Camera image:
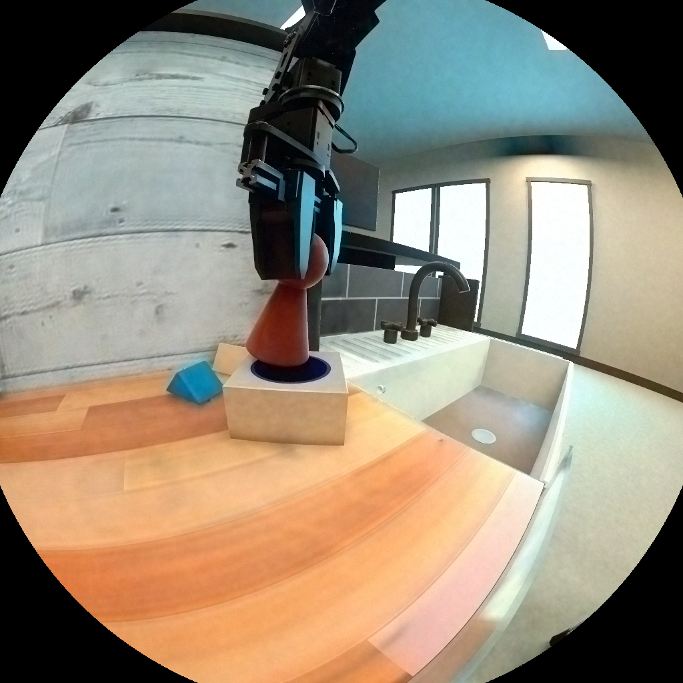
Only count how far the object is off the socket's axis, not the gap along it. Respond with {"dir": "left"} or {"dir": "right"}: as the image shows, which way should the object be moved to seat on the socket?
{"dir": "right"}
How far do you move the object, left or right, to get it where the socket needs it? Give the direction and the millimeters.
8.0 mm right
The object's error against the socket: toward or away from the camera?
Away
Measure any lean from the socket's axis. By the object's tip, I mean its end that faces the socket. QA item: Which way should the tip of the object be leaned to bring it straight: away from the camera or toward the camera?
The tip should be leaned 8° toward the camera.
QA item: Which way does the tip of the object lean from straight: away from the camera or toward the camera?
The tip leans 8° away from the camera.
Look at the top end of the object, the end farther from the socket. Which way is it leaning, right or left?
Right
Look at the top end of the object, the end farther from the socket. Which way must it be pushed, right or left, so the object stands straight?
Left
